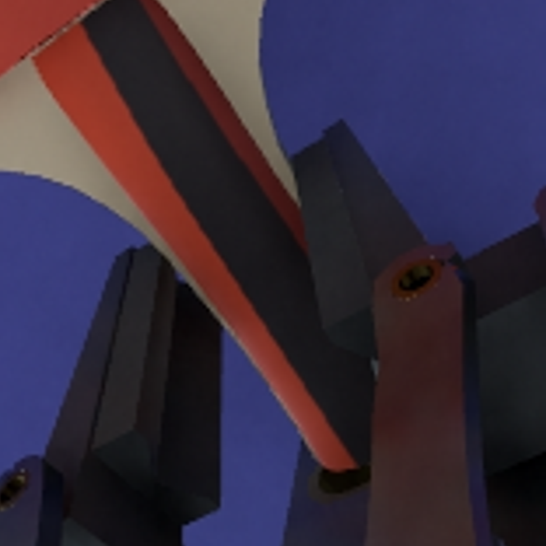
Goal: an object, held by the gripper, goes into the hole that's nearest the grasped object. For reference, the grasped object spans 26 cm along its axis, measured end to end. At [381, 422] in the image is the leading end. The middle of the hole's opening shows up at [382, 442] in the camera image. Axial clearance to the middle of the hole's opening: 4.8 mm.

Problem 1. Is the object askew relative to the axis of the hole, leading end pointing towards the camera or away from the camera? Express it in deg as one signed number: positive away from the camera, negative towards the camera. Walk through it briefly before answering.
If it were straight, the object would be seen about 66° from end-on
It's seen about 53° from end-on
Its back end leans 66 - 53 = 13° towards the camera, so its leading end points away from the camera
Answer: 13
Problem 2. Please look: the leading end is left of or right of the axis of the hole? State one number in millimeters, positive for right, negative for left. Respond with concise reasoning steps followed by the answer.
Leading end at [381, 422], hole at [382, 442]
Gap along the axis ≈ 4.8 mm
Pushed straight in, it lands at [393, 437]
Its miss has a component of 11.9 px right
Scale that way ≈ 4.3 px/mm
Offset = 11.9 / 4.3 = 2.8 mm
Answer: 2.8
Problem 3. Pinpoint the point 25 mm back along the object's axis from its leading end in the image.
[325, 345]
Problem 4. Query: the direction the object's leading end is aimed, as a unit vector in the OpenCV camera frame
[0.54, 0.73, 0.41]
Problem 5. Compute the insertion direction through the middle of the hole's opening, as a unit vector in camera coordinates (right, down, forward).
[0.60, 0.78, 0.19]
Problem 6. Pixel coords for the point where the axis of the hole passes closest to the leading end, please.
[370, 427]
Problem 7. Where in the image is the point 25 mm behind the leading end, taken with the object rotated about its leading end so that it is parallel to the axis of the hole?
[317, 338]
